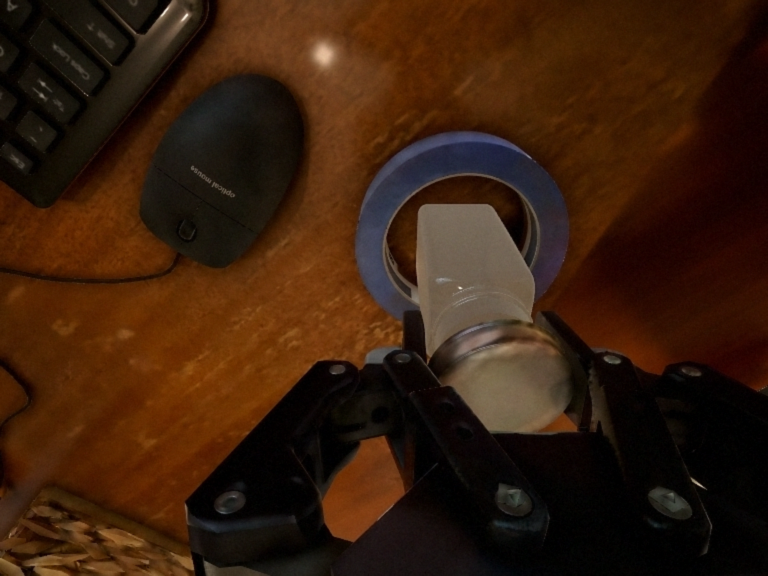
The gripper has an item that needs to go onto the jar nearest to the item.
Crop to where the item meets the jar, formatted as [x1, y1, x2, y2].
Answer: [380, 250, 580, 450]
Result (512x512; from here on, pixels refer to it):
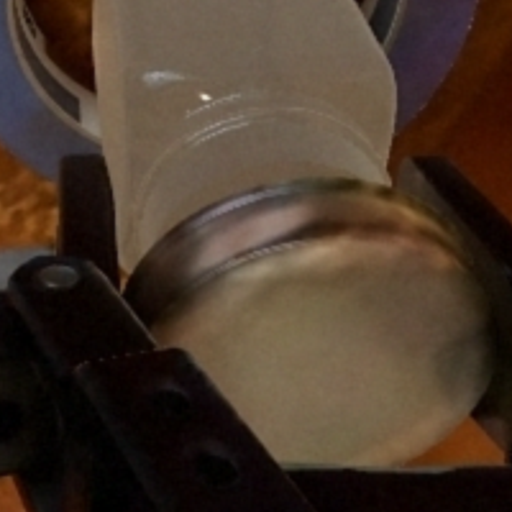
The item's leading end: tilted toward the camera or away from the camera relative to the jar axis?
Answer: Toward
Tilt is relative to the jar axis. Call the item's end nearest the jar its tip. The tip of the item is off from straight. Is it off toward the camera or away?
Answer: toward
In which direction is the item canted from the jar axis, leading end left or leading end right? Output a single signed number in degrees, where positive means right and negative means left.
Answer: -1
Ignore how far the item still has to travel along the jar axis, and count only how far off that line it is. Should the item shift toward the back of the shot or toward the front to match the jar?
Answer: Toward the back
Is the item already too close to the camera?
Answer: Yes
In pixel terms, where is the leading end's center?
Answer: x=292, y=314
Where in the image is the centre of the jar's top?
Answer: x=275, y=268
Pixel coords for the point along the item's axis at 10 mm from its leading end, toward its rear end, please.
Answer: x=311, y=374
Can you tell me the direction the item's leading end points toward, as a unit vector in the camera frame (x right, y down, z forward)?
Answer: [-0.01, -0.56, 0.83]
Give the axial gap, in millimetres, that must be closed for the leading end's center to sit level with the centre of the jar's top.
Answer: 16 mm
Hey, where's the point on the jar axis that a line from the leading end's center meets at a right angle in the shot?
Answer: x=298, y=345
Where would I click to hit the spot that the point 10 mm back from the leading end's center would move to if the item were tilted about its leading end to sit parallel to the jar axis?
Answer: x=309, y=371
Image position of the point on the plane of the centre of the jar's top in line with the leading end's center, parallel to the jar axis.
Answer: x=270, y=238
